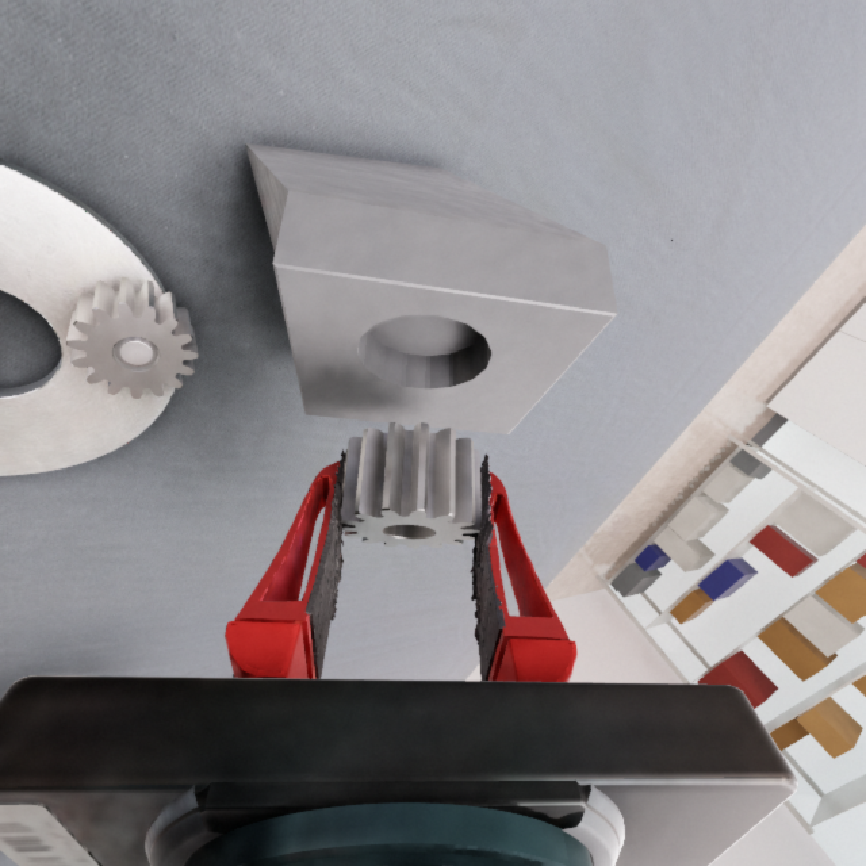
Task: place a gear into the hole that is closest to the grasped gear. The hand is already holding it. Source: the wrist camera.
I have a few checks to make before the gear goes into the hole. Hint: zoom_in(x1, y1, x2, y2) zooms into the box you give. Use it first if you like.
zoom_in(240, 310, 550, 620)
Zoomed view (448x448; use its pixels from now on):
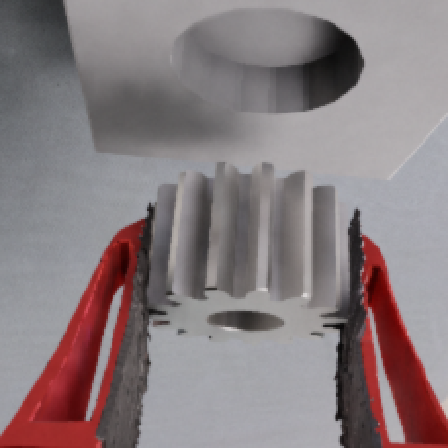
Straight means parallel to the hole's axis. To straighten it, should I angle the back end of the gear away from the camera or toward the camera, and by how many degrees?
Away from the camera, 5 degrees
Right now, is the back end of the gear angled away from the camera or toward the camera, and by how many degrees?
Toward the camera, 5 degrees
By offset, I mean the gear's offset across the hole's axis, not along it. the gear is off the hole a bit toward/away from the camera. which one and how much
away, 2.5 mm
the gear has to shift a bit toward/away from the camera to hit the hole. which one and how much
toward, 2.5 mm
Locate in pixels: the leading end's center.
(251, 207)
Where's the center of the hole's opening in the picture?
(267, 68)
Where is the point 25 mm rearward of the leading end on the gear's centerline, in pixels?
(245, 319)
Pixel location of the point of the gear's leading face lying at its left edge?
(154, 203)
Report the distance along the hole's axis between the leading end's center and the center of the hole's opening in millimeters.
34.7 mm
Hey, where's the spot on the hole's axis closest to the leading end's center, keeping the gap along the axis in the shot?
(261, 204)
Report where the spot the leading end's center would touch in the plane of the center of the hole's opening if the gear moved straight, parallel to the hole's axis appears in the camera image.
(257, 73)
